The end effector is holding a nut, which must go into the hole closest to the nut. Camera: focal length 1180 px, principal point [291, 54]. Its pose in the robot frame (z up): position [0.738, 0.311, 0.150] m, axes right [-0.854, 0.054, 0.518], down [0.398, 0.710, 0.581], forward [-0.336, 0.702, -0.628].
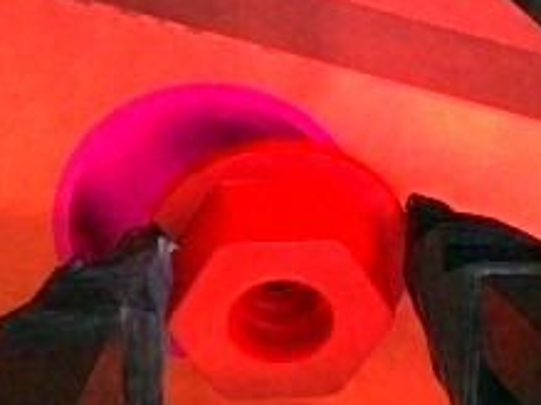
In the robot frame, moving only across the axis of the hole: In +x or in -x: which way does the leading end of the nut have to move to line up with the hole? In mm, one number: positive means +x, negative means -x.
+8
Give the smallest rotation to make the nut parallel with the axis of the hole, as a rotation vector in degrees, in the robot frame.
[8, 0, -4]
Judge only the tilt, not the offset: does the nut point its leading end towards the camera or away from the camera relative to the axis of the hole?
towards
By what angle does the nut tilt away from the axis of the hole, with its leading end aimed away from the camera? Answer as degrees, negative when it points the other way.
-9
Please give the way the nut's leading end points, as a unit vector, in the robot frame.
[-0.44, 0.27, -0.86]
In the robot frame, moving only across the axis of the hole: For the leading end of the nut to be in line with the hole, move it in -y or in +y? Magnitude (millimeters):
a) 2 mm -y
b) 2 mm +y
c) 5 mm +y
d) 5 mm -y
b
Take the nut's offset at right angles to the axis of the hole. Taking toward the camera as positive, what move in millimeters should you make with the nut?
-3 mm
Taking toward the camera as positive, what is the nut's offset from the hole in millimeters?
3 mm
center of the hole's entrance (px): [208, 227]
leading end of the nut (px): [275, 251]
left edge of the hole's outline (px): [68, 226]
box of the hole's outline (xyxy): [68, 98, 347, 346]
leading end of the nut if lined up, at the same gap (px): [206, 270]
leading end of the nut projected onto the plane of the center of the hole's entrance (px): [274, 209]
